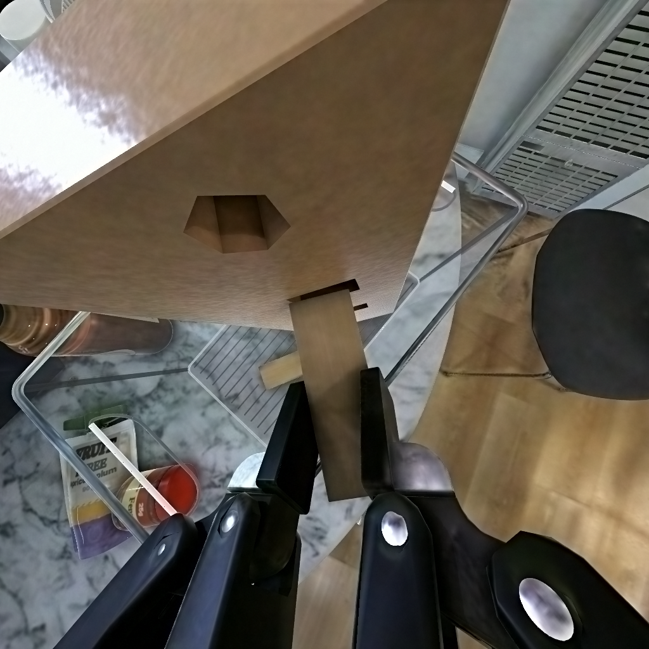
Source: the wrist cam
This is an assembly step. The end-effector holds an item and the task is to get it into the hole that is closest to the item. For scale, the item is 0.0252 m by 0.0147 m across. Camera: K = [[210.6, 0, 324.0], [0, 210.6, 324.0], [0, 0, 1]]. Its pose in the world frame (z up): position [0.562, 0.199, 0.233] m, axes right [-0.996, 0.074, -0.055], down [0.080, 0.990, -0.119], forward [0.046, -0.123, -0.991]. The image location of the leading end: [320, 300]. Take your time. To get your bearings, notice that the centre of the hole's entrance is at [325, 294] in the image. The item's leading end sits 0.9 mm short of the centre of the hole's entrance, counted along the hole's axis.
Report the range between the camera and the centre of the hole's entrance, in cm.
8.9 cm

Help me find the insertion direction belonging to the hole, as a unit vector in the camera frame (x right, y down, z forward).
[-0.22, -0.97, 0.13]

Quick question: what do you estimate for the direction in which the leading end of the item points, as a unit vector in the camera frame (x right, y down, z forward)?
[-0.22, -0.97, 0.13]

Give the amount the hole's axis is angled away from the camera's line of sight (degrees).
74.7°

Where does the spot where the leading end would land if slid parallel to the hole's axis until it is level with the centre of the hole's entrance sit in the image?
[320, 298]

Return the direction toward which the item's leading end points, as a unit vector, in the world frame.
[0.14, -0.99, 0.00]

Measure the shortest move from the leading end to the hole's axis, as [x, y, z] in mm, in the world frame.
[-2.4, -0.4, 4.2]

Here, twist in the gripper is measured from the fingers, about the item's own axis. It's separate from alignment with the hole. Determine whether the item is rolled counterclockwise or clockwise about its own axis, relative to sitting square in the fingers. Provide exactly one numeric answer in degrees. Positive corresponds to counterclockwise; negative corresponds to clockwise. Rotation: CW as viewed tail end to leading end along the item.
-14.1

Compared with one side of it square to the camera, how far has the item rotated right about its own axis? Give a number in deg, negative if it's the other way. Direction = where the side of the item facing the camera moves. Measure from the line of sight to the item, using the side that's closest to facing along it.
-5.4

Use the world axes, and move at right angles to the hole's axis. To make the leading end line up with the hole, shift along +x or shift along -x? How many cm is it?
-x, 0.24 cm

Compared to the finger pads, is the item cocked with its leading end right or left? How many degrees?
right, 0.8°

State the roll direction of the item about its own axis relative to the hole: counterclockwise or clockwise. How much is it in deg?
clockwise, 8.4°

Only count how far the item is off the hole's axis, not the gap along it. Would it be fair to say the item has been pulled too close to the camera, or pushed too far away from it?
pushed

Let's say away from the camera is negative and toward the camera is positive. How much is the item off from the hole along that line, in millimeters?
-4.2 mm

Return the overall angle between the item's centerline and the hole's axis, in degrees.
0.4°
